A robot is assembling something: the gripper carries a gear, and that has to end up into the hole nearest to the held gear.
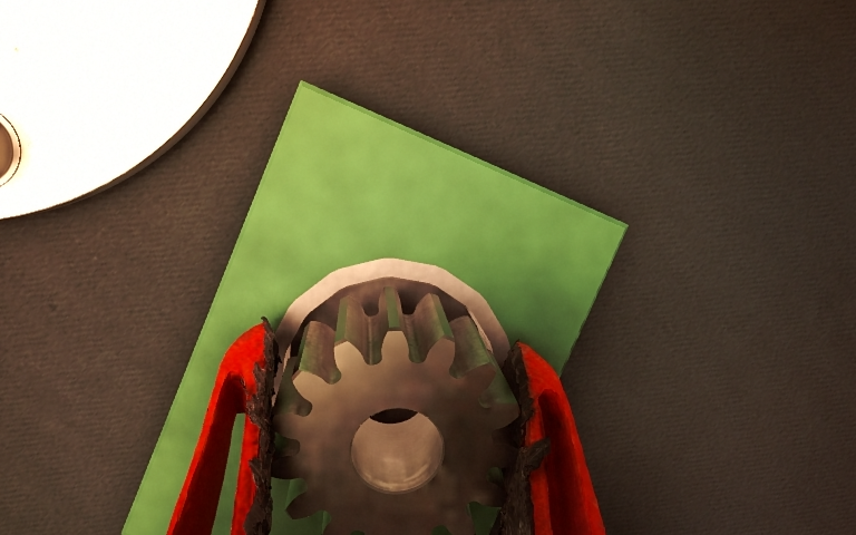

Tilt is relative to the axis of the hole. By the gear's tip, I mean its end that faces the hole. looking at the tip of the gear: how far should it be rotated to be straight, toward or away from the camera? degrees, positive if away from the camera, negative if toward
+5.0°

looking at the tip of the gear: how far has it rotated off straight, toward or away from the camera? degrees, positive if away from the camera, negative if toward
-5.0°

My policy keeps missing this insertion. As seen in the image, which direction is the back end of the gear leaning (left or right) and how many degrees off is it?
Left, 1.9 degrees
